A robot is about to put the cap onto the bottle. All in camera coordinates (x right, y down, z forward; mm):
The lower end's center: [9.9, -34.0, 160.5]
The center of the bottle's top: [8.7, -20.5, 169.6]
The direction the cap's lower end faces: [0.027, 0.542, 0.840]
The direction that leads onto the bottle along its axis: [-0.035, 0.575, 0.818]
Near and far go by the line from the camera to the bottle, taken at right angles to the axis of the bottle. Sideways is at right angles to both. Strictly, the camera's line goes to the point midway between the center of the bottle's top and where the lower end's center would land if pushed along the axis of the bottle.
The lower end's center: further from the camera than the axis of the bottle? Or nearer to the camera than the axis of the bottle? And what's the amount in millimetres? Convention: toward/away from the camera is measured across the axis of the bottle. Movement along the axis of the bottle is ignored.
5.9 mm further
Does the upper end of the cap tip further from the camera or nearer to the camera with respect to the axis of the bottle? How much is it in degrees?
3° nearer
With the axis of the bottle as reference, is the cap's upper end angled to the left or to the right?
Left
